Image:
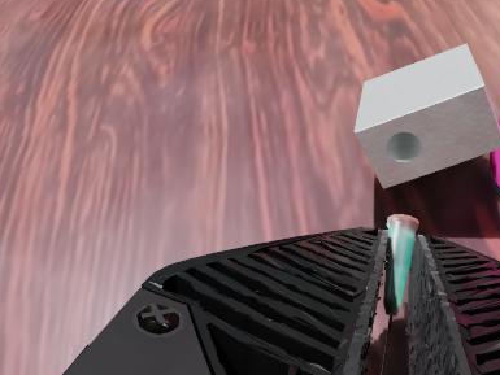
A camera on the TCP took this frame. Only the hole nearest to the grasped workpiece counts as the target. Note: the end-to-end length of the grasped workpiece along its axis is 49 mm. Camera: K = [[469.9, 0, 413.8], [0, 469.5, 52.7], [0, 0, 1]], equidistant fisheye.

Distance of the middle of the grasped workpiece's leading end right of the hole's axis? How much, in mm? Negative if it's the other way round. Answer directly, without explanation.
-0.4
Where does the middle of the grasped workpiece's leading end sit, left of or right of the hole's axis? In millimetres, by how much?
0.4 mm left
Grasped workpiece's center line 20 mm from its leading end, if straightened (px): [403, 288]
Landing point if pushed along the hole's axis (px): [402, 165]
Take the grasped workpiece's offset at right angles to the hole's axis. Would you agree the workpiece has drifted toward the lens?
No
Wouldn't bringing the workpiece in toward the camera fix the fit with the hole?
Yes
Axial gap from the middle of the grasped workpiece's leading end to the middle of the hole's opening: 23.1 mm
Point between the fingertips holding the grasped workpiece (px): [398, 251]
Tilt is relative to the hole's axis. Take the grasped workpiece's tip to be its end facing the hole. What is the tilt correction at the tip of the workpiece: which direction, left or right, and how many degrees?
Left, 7°
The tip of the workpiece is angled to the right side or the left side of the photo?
It is angled to the right side.
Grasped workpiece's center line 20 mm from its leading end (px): [391, 309]
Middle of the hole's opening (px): [404, 147]
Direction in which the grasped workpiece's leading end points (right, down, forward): [0.10, -0.68, 0.73]
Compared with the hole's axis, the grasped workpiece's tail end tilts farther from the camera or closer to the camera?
Farther
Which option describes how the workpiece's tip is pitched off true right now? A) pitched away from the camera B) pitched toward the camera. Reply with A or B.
B
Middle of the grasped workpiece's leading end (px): [403, 221]
